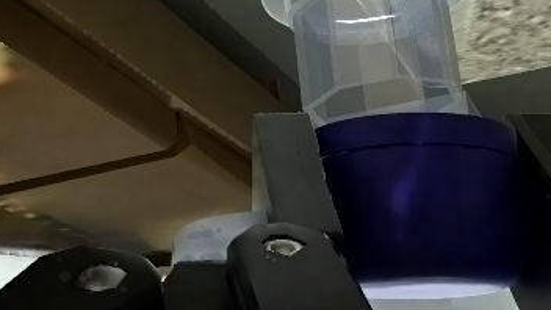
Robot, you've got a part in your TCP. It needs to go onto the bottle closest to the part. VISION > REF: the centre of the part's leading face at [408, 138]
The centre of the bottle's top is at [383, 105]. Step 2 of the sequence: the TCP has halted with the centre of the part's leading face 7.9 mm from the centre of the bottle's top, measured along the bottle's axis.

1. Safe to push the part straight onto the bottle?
Not yet. Tilt the part's tail end 5° to the right and 5° toward the viewer, pivoting on its leading end. Shift the part 2.8 mm to the left and 7.3 mm away from the viewer. Then push it straight on.
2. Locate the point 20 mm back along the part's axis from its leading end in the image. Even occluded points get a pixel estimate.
[414, 285]
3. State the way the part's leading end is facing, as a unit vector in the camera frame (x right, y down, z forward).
[0.00, -0.95, 0.31]
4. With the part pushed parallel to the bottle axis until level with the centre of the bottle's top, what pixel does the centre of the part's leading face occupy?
[400, 85]
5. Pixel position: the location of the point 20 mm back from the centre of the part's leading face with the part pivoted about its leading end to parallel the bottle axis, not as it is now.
[428, 282]
